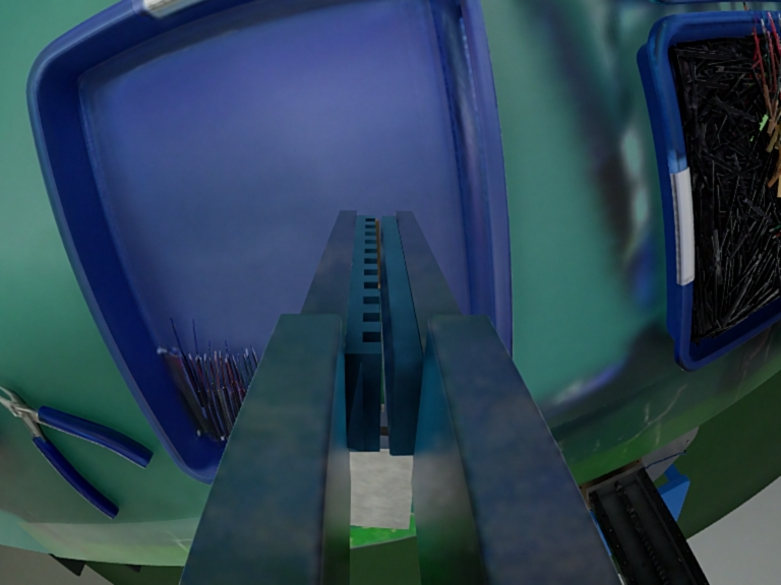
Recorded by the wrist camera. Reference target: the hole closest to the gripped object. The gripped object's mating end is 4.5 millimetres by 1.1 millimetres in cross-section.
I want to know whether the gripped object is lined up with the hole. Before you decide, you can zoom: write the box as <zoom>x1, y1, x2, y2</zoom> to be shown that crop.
<zoom>300, 350, 410, 460</zoom>
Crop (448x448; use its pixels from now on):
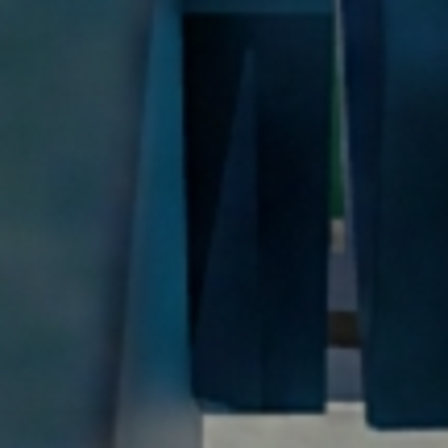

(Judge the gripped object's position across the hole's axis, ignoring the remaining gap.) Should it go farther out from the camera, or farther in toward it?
Farther in toward the camera, 7.1 mm.

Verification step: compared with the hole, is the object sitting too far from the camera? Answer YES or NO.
YES

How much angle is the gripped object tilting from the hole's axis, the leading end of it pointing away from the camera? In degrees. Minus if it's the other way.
2

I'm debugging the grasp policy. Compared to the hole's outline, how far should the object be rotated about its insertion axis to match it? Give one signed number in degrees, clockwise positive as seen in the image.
-9°

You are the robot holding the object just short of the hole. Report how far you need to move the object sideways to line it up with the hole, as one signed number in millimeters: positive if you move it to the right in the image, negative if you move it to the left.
+0.9 mm

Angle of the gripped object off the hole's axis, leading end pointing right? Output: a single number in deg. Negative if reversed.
1
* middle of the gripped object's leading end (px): [311, 246]
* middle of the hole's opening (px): [326, 328]
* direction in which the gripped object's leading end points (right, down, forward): [-0.01, 0.89, 0.45]
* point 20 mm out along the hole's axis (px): [327, 79]

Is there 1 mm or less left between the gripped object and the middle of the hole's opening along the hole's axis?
yes
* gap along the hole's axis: 0.0007 m
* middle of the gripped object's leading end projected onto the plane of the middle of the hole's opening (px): [311, 253]
